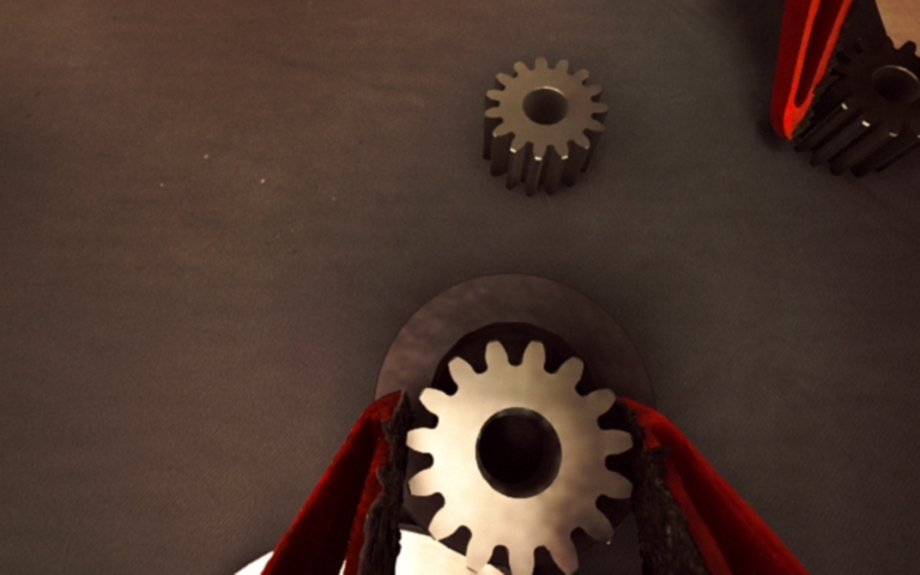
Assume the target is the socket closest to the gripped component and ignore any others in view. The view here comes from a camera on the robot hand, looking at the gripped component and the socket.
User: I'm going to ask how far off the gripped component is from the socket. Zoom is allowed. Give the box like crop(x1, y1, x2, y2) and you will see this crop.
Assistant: crop(320, 185, 710, 575)
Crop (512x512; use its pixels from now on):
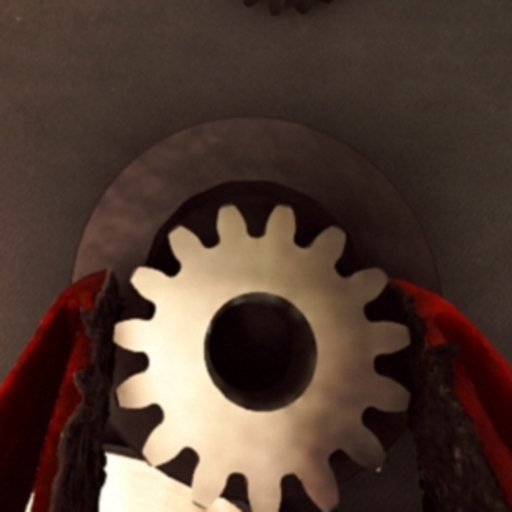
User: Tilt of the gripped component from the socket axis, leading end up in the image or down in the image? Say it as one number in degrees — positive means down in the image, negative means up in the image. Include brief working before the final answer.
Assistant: Leading end at (249, 346)
20 mm back along its center line: (257, 349)
If it were straight, that would be at (259, 350)
The difference has a component of 1.6 px up in the image
At about 7.2 px/mm, that's 1.6 / 7.2 = 0.2 mm
Its back end leans asin(0.2 / 20) = 1° that way, so its leading end points down in the image
Final answer: +1
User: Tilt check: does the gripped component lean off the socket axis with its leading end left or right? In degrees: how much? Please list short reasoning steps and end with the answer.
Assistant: Leading end at (249, 346)
20 mm back along its center line: (257, 349)
If it were straight, that would be at (259, 350)
The difference has a component of 2.3 px left
At about 6.78 px/mm, that's 2.3 / 6.78 = 0.3 mm
Its back end leans asin(0.3 / 20) = 1° that way, so its leading end points right
Final answer: right, 1°
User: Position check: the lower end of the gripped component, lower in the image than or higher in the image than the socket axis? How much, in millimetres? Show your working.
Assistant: Leading end at (249, 346), socket at (253, 290)
Gap along the axis ≈ 3.7 mm
Pushed straight in, it lands at (248, 345)
Its miss has a component of 55.4 px down in the image
Scale that way ≈ 5.55 px/mm
Offset = 55.4 / 5.55 = 10.0 mm
Final answer: lower, 10.0 mm
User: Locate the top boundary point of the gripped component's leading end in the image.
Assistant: (245, 228)
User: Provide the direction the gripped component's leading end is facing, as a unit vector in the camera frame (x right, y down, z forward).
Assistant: [0.05, 0.32, 0.95]
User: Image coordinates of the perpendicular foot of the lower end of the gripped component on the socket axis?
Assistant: (255, 288)
